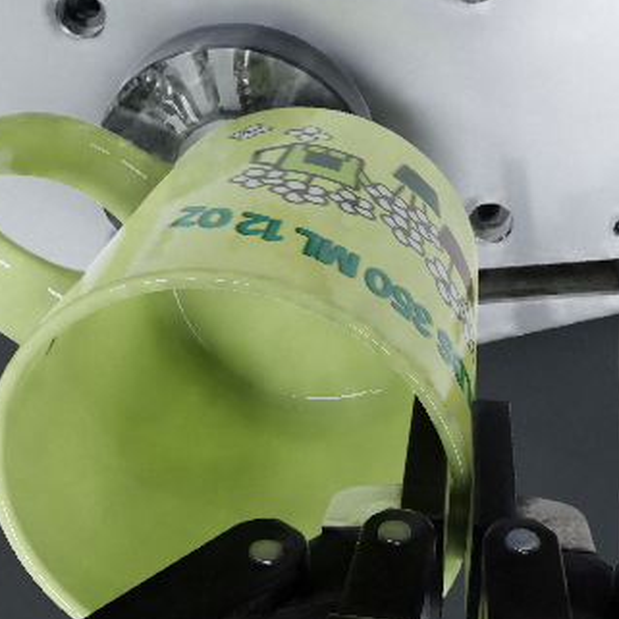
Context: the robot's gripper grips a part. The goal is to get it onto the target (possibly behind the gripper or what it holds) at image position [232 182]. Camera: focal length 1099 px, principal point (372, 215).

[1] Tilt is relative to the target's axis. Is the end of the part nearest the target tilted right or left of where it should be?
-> right
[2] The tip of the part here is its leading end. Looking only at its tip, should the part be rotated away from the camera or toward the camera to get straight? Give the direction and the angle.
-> Toward the camera, 6°
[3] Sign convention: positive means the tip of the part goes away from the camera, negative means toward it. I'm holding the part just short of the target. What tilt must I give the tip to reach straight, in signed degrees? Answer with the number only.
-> -6
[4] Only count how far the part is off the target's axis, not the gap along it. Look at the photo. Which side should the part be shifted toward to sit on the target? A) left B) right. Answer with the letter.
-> A
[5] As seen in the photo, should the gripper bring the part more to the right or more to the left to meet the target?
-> It should bring it more to the left.
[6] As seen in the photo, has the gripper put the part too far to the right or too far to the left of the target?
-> It has put it too far to the right.
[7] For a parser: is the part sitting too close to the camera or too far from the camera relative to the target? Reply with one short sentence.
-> It is too far from the camera.
